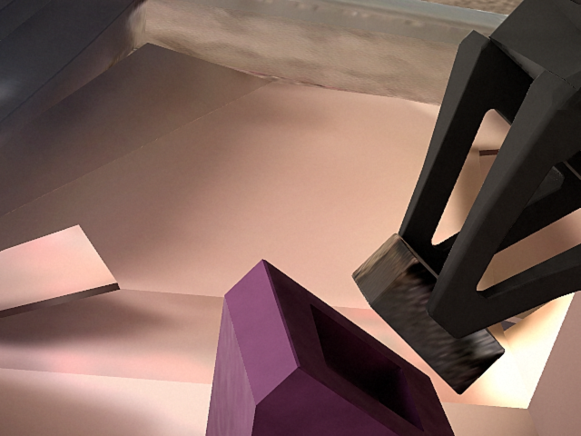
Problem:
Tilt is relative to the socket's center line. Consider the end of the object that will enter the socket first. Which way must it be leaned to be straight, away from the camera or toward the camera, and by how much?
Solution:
Away from the camera, 11°
